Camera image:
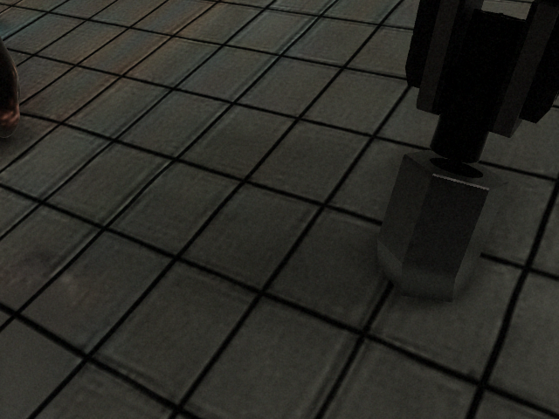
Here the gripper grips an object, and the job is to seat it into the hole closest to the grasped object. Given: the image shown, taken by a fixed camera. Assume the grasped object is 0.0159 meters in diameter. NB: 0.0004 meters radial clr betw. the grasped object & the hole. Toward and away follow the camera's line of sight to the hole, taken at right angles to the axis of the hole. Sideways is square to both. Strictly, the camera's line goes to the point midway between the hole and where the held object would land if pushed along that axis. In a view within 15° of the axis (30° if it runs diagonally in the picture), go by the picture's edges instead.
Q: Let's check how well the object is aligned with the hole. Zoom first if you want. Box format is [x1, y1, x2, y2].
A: [329, 0, 559, 230]
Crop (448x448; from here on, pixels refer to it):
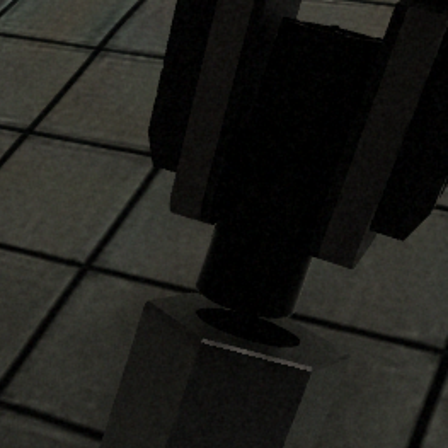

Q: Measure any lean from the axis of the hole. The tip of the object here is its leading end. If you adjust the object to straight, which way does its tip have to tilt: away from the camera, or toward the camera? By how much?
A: Toward the camera, 5 degrees

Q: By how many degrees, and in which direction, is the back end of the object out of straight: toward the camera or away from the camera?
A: 5°, toward the camera

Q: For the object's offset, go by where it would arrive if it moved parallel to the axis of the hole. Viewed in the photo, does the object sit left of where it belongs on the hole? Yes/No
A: Yes

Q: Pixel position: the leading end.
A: (244, 298)

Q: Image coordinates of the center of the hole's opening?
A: (247, 326)

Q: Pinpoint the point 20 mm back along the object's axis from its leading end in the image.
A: (286, 176)

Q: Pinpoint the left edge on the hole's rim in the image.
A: (196, 311)

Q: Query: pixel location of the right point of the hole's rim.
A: (300, 342)

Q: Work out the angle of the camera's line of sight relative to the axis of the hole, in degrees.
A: 77

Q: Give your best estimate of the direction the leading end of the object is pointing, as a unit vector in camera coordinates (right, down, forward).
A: [-0.18, 0.88, 0.45]

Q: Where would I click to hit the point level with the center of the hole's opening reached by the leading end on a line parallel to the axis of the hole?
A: (236, 319)
